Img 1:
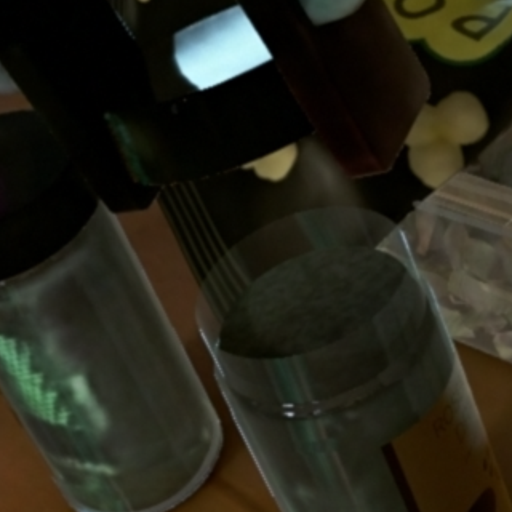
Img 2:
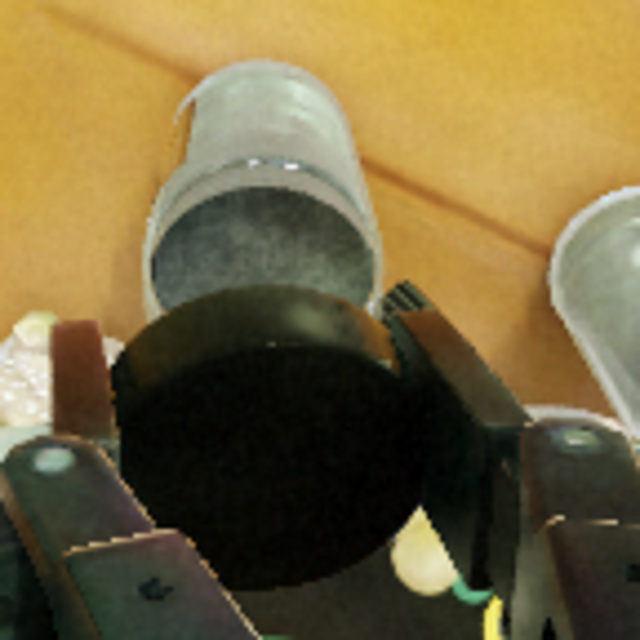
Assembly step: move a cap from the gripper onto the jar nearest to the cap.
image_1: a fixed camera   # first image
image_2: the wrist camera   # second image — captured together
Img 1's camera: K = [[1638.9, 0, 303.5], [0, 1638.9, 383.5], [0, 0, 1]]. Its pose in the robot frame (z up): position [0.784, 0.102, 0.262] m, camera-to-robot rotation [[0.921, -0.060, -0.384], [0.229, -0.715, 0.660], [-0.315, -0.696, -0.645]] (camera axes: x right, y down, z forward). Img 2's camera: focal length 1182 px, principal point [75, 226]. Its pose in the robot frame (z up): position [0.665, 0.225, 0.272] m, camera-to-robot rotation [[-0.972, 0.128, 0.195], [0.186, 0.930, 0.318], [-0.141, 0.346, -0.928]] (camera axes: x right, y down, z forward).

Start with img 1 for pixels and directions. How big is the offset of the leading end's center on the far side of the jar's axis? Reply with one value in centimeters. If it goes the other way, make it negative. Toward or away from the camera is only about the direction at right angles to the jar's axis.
0.19
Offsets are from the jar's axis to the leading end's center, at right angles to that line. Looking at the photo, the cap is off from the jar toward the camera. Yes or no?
No
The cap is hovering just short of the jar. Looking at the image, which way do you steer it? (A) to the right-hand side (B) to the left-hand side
B
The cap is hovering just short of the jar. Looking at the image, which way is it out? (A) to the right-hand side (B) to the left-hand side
A
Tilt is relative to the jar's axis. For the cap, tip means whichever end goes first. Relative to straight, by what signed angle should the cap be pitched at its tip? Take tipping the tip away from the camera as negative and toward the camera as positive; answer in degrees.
-15°
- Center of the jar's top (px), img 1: [315, 314]
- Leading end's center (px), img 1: [252, 117]
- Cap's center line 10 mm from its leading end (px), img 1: [227, 61]
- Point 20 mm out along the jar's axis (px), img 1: [278, 229]
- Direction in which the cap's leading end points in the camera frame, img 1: [0.37, 0.82, 0.43]
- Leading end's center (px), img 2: [252, 413]
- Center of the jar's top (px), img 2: [261, 279]
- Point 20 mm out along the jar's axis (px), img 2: [262, 328]
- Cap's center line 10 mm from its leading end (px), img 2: [264, 462]
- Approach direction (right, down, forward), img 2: [0.14, -0.35, 0.93]
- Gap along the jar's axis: 4.08 cm
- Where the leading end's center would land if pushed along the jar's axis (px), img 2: [253, 297]
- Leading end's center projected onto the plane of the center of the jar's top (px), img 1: [329, 301]
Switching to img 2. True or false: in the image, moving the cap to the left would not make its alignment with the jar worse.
False
